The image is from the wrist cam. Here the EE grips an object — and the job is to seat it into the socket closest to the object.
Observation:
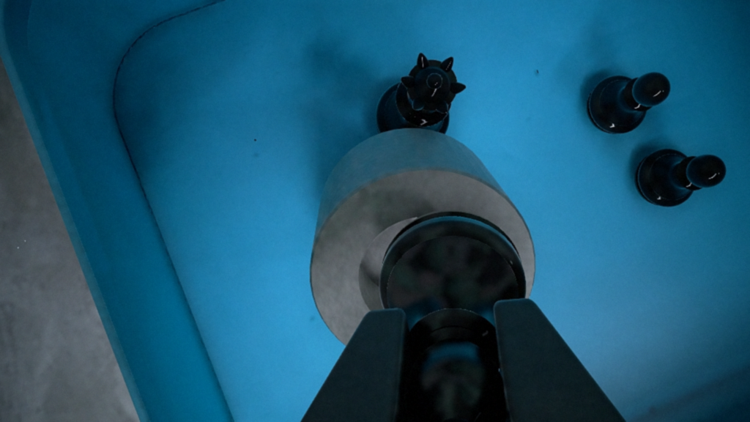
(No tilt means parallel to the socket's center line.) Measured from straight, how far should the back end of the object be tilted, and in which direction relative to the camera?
3.0°, away from the camera
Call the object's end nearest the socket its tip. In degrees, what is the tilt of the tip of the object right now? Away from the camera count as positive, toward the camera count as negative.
+3.0°
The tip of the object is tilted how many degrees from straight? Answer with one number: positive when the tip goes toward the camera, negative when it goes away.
-3.0°
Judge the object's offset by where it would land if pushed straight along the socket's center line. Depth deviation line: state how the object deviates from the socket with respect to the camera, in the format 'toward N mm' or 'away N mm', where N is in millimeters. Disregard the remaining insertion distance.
toward 5 mm
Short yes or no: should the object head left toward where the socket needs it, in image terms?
Yes
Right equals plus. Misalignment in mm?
4 mm
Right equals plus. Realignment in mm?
-4 mm
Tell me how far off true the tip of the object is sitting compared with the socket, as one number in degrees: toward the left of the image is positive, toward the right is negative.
-7.5°
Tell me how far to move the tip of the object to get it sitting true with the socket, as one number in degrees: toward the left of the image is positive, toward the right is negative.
7.5°
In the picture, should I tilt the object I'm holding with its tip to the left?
Yes
